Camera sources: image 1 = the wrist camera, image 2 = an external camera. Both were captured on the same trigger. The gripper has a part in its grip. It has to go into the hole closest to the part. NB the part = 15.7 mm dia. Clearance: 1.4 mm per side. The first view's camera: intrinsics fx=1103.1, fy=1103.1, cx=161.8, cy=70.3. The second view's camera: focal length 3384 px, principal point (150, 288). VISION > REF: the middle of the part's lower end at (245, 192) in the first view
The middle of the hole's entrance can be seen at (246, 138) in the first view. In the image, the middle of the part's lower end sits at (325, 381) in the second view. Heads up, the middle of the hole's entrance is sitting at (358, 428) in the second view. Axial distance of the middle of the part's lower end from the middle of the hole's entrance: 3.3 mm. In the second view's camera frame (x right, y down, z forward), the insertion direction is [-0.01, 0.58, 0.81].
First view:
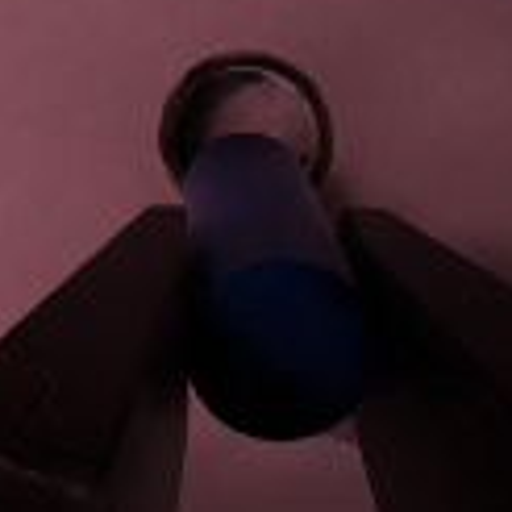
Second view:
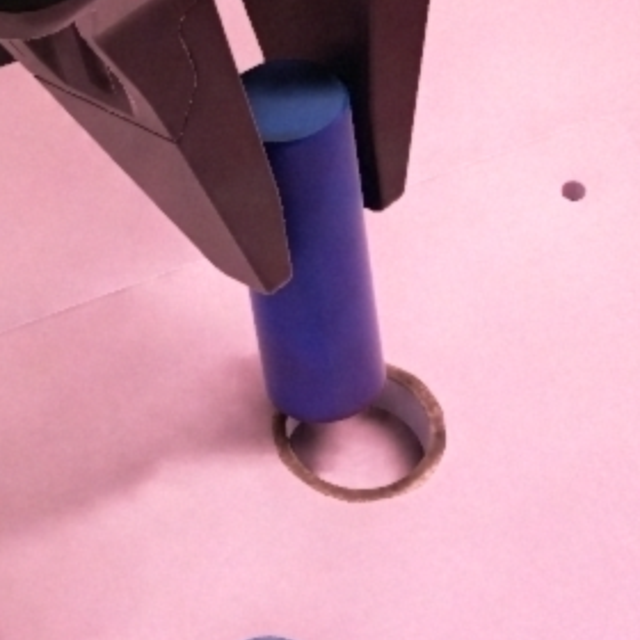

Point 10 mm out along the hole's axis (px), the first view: (251, 137)
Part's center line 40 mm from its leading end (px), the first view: (272, 312)
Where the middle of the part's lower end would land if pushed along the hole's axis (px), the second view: (324, 395)

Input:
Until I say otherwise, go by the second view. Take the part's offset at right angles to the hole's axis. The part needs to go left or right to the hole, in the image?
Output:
Right

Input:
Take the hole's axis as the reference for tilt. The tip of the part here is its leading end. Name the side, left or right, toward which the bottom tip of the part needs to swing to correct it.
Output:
left

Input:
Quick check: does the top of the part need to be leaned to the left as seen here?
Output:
No.
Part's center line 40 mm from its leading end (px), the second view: (291, 155)

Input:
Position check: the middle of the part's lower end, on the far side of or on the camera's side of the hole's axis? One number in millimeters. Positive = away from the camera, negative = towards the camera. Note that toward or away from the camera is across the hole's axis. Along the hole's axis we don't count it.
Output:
+4.6

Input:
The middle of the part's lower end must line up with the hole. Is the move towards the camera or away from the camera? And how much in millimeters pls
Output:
Towards, 4.6 mm

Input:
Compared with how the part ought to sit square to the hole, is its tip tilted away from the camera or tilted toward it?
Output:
Toward it

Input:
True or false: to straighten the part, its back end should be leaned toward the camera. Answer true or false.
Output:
true
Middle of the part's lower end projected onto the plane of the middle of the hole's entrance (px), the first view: (244, 190)
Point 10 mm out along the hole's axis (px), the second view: (363, 385)
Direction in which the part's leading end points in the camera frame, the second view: [0.14, 0.70, 0.70]

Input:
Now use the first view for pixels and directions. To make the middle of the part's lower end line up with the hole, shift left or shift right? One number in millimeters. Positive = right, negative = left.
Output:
+0.3
